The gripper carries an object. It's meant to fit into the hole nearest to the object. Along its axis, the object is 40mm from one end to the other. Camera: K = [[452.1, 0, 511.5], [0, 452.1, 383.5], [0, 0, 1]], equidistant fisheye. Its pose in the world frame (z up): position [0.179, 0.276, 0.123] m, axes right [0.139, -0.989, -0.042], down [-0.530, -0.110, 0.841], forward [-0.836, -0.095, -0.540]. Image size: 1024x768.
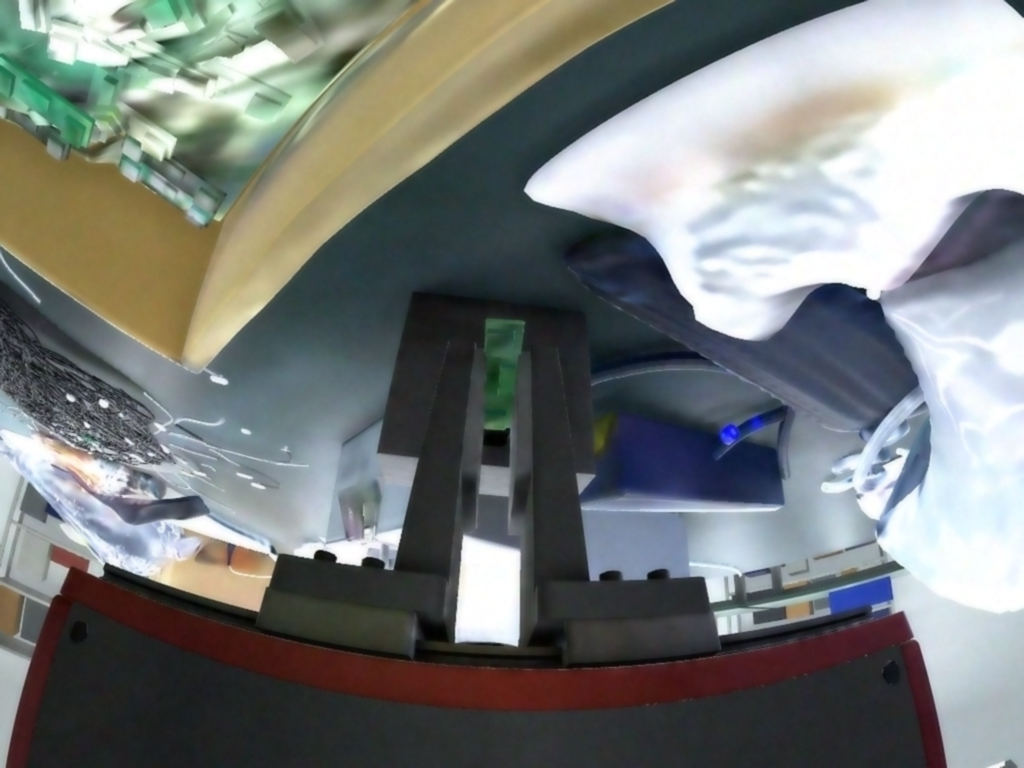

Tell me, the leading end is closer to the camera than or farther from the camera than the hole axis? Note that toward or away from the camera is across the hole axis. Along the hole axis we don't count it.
closer

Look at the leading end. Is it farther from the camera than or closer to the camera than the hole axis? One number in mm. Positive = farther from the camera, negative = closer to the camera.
-3.3

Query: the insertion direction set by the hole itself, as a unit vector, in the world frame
[-1.00, 0.00, 0.00]

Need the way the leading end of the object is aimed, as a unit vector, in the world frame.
[-0.99, -0.07, 0.15]

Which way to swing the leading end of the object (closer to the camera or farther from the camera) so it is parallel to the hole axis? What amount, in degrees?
farther, 8°

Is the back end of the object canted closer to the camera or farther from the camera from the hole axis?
farther
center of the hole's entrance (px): [493, 438]
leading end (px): [497, 428]
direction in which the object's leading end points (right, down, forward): [-0.07, 0.66, 0.75]
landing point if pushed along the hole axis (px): [492, 448]
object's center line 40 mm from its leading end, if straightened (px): [517, 345]
